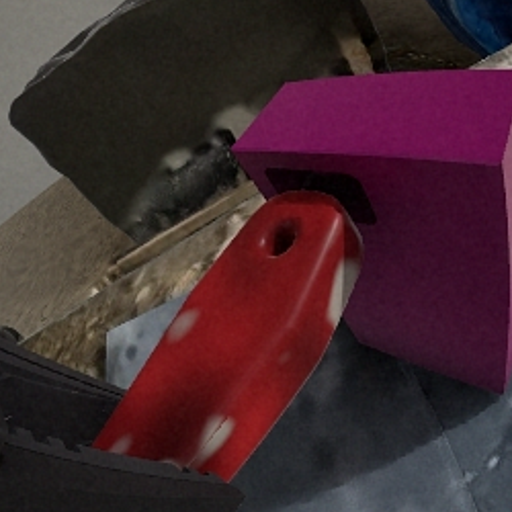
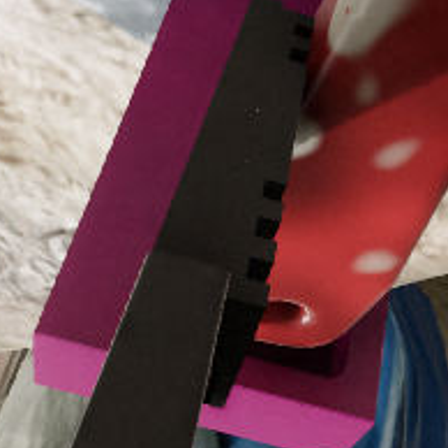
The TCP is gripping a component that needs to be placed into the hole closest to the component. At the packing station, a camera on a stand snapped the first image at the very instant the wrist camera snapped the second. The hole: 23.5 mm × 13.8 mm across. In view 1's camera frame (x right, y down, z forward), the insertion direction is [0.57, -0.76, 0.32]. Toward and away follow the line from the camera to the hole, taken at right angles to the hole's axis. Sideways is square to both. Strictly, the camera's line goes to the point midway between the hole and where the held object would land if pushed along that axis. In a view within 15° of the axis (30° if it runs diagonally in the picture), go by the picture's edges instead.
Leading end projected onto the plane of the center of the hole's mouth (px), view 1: (330, 198)
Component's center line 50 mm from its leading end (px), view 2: (361, 135)
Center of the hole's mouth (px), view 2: (282, 320)
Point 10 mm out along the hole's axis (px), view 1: (293, 233)

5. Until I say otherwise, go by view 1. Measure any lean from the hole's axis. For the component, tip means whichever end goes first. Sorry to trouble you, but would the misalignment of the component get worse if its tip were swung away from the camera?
No

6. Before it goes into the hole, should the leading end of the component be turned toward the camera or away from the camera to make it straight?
away
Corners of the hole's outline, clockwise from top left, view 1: (260, 167), (357, 174), (380, 226), (288, 211)
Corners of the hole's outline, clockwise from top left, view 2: (224, 262), (355, 298), (343, 382), (202, 344)
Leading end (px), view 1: (324, 207)

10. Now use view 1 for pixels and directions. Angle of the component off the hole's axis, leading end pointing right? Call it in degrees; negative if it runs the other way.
-1
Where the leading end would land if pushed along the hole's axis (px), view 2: (268, 312)

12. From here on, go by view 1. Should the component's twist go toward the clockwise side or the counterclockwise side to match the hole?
clockwise

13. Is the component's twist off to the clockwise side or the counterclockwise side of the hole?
counterclockwise

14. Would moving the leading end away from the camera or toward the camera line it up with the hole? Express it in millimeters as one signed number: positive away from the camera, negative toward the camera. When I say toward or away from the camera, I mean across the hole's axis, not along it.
1
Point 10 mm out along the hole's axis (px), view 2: (295, 297)
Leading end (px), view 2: (271, 307)
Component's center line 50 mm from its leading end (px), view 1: (174, 437)
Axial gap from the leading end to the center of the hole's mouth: 2 mm
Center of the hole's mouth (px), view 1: (318, 195)

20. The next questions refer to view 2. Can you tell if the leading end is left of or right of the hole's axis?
Left
